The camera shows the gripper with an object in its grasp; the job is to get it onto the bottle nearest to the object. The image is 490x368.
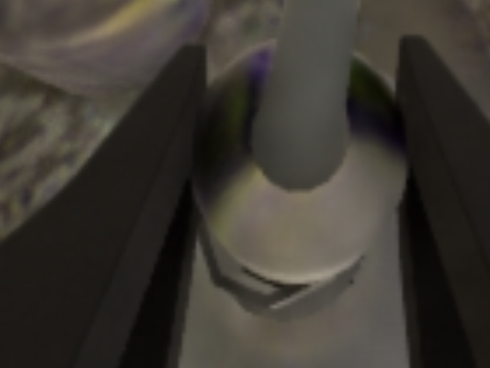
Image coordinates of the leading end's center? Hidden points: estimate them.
(298, 171)

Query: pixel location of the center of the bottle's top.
(266, 218)

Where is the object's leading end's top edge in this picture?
(300, 72)

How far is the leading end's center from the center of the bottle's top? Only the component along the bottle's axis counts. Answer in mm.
Unclear from nearly end-on: about 0 to 7 mm. A side view would help.

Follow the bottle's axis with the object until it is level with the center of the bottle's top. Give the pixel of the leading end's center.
(303, 174)

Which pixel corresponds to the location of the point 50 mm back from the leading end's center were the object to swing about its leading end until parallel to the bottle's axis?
(201, 109)

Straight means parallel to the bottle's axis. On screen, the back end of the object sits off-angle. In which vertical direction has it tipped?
Up

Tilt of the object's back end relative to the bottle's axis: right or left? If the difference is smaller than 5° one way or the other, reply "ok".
Right

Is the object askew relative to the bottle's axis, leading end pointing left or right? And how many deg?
Left, 10°

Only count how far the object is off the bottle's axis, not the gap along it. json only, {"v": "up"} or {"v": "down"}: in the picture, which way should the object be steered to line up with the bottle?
{"v": "down"}

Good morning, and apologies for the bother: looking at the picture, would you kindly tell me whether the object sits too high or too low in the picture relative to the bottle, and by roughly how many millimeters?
Too high, by 5.2 mm

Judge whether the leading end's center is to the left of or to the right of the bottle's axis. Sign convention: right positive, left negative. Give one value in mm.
+4.9

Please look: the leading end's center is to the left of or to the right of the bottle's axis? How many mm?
Right, 4.9 mm
